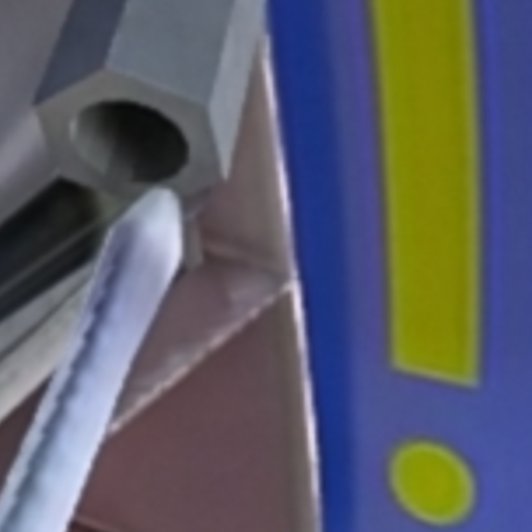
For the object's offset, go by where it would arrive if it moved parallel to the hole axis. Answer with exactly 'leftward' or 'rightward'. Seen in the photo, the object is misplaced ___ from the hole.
rightward

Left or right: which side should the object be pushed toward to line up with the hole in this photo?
left

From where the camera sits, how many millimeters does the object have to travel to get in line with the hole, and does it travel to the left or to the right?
5.6 mm, to the left

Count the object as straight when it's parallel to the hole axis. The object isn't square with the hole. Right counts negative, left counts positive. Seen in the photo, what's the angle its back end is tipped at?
6°

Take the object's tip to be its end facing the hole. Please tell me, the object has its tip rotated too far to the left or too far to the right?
Too far to the right.

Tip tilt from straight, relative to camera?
4° away from the camera.

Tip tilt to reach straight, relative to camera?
4° toward the camera.

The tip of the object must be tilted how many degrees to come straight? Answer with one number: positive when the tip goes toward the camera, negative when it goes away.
+4°

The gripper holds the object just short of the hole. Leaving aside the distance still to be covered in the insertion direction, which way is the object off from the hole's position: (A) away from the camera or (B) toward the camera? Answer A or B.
A

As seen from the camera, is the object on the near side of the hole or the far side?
far
